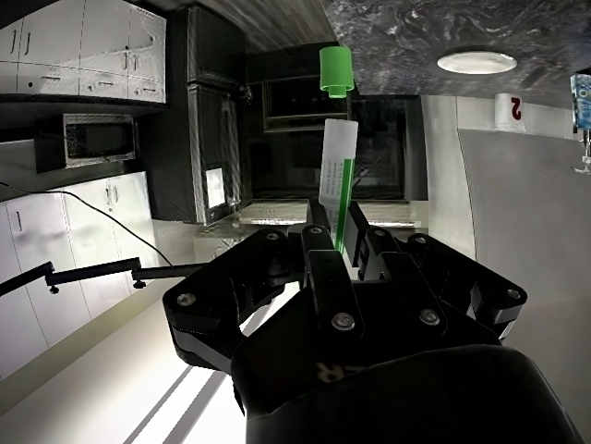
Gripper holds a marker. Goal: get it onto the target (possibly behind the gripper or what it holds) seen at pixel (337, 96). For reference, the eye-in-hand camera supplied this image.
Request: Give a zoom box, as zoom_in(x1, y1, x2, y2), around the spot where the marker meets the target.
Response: zoom_in(260, 50, 400, 190)
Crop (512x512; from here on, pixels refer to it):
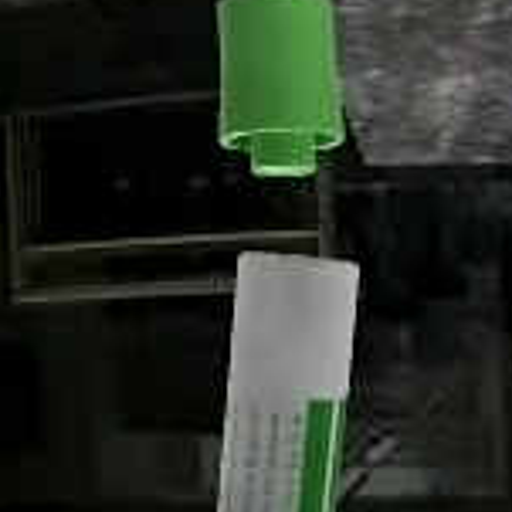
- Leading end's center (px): (299, 257)
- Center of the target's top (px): (283, 172)
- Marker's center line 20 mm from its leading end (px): (287, 395)
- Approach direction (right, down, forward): [-0.04, -0.97, -0.24]
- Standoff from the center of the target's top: 13.8 mm
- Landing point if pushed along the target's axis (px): (294, 161)

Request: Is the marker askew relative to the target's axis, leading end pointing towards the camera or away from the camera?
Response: Towards

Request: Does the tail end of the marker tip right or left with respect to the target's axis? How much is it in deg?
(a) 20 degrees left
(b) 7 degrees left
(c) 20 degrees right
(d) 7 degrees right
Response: b

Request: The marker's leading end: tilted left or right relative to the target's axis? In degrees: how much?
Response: 7 degrees right

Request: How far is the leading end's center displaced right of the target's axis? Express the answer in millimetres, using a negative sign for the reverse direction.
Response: 1.7

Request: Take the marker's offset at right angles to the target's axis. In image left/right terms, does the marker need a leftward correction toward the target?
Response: Yes

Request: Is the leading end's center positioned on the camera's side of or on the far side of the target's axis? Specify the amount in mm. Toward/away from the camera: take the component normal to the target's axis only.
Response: Hard to tell from this view: probably between 19.0 mm to the camera's side and 5.0 mm to the camera's side. A closer look or another angle would help.
